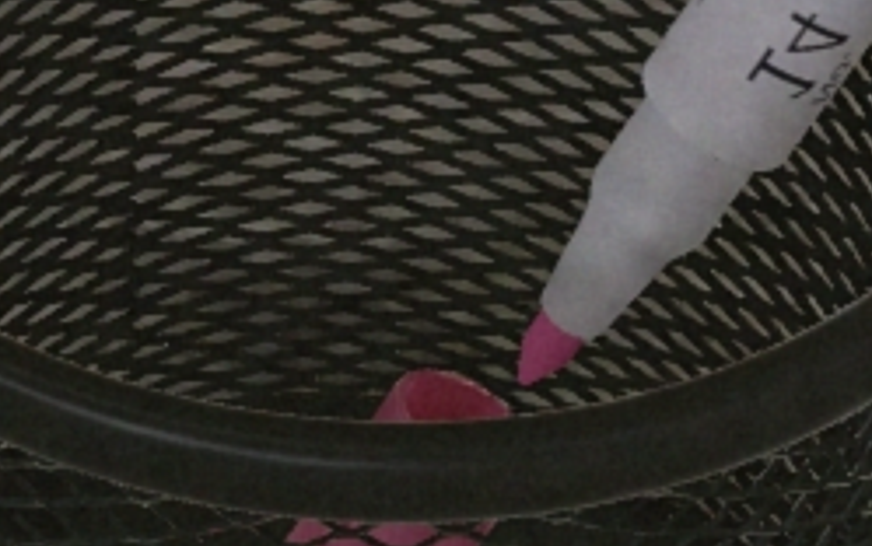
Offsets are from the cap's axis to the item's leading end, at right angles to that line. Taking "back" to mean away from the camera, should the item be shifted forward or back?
forward

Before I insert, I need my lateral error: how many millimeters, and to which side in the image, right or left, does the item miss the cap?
1 mm, right
